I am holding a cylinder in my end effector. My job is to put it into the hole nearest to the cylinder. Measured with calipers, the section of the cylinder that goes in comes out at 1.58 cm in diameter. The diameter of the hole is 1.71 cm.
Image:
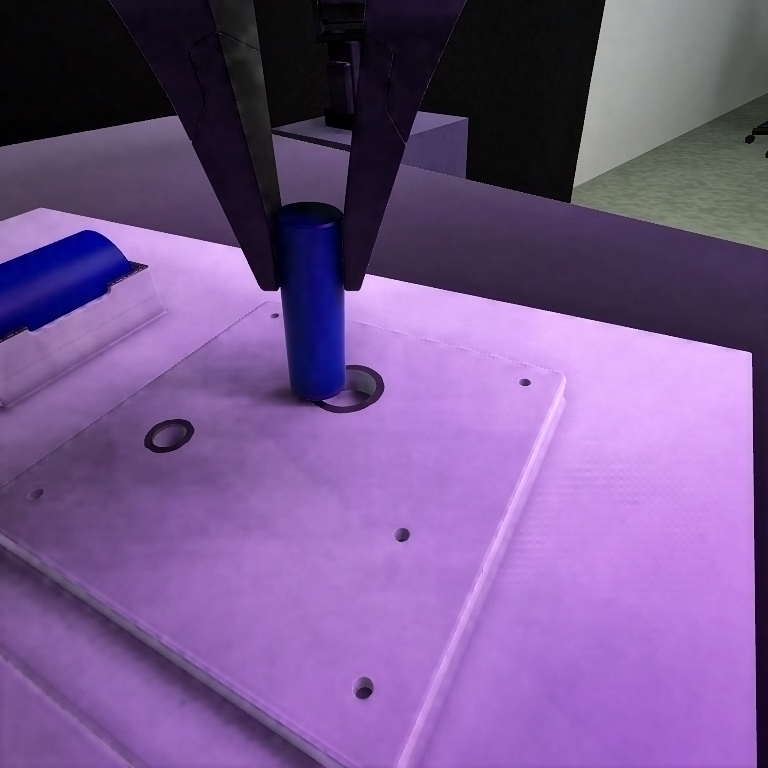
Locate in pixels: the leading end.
[318, 383]
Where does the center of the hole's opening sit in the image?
[346, 387]
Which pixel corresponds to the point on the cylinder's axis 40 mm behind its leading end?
[311, 252]
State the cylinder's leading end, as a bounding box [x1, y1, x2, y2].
[290, 367, 345, 401]
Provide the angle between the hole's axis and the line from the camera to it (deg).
52°
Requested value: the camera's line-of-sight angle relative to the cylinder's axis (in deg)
51°
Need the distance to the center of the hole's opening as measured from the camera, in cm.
14.7 cm
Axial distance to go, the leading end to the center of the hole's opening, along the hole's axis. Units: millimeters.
1.9 mm
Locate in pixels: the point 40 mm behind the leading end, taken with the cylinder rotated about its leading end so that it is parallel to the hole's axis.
[296, 251]
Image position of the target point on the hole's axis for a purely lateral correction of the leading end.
[345, 381]
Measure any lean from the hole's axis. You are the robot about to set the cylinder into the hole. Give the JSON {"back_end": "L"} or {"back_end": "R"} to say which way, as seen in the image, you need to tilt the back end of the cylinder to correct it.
{"back_end": "L"}
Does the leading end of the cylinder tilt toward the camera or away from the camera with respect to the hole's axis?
away
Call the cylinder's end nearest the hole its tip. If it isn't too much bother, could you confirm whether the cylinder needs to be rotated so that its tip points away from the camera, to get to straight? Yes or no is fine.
No
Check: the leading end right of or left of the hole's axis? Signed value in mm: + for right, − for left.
-7.9
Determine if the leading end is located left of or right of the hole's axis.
left
